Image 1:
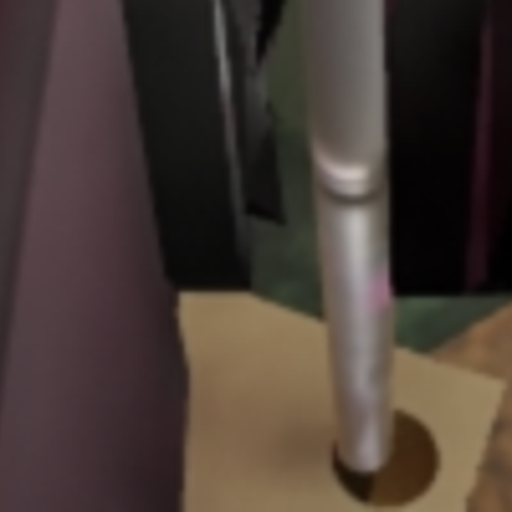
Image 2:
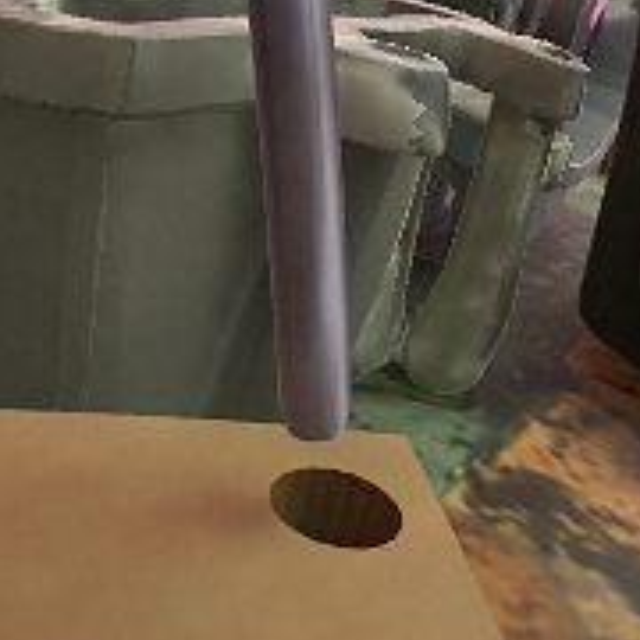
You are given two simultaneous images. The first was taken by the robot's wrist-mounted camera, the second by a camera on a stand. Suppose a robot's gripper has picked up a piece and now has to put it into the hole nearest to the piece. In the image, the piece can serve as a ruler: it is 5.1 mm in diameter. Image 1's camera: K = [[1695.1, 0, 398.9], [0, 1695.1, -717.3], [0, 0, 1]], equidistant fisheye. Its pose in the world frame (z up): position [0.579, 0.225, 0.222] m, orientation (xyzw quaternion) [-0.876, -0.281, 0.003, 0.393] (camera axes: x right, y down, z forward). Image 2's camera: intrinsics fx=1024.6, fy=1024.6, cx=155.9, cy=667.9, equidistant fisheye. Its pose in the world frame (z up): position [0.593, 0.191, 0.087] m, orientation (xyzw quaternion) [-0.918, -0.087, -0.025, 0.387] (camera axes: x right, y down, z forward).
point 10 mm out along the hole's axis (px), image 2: (365, 399)
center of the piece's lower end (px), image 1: (364, 451)
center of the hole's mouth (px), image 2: (336, 506)
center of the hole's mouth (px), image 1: (385, 458)
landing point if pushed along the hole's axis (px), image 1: (348, 457)
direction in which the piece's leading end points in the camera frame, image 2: [0.12, 0.73, 0.67]
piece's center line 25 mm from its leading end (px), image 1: (362, 391)
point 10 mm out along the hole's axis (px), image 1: (407, 449)
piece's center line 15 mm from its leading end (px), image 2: (306, 235)

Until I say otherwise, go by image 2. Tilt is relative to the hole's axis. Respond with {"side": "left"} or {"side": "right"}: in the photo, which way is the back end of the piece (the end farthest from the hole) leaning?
{"side": "left"}

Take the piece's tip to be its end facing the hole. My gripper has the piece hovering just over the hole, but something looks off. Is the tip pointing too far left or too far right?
Too far right.

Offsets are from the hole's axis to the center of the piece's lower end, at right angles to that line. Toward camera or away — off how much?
2.3 mm toward the camera.

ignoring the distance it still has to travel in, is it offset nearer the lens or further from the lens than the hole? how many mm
nearer the lens, 2.3 mm
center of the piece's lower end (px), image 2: (316, 426)
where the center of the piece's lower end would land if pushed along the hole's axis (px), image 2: (295, 512)
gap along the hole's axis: 7.9 mm

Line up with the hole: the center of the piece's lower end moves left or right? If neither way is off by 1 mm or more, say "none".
right

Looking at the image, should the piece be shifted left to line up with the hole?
No
